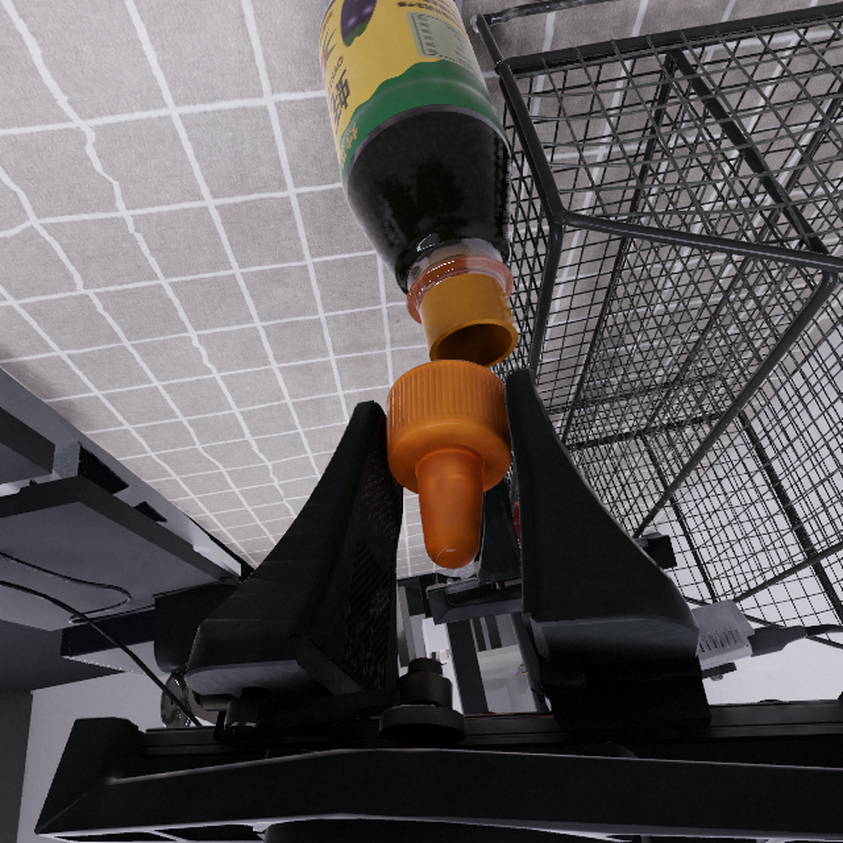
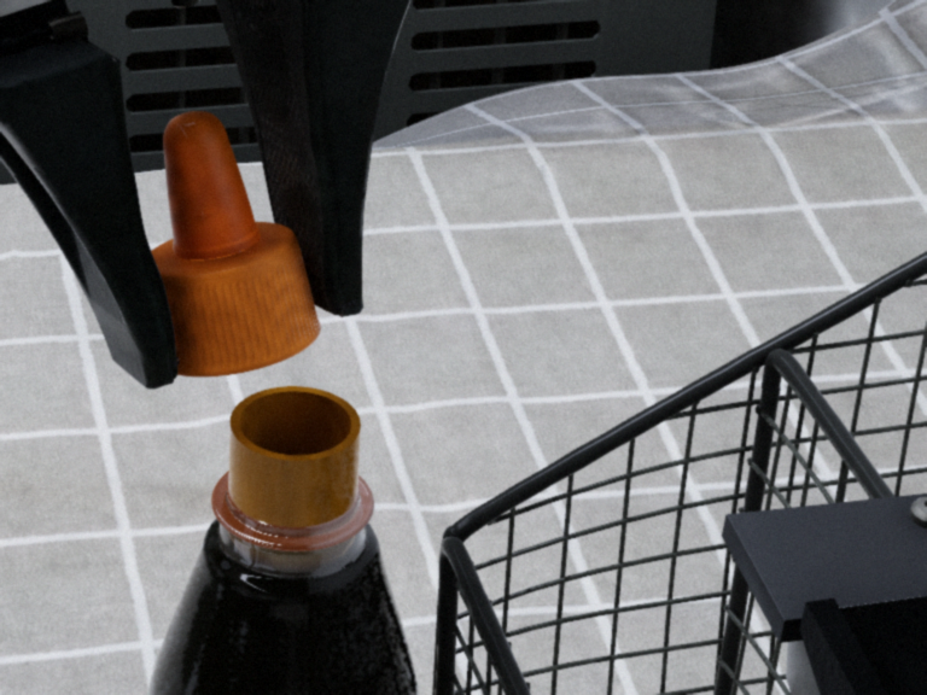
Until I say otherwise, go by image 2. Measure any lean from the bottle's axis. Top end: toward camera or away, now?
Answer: away

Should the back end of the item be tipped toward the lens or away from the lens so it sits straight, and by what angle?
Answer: Toward the lens, 13°

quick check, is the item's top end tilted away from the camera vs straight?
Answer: yes

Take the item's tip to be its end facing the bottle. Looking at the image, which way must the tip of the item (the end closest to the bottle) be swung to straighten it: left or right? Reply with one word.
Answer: left

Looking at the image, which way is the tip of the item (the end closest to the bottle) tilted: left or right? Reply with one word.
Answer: right

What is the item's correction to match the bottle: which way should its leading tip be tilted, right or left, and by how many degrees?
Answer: Left, 12 degrees

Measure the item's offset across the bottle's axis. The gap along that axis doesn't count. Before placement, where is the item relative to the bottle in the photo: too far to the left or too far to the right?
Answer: It's too far to the left.

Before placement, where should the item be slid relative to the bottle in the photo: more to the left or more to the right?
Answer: It should be slid more to the right.

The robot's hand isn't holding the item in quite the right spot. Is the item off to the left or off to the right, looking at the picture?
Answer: It's off to the left.
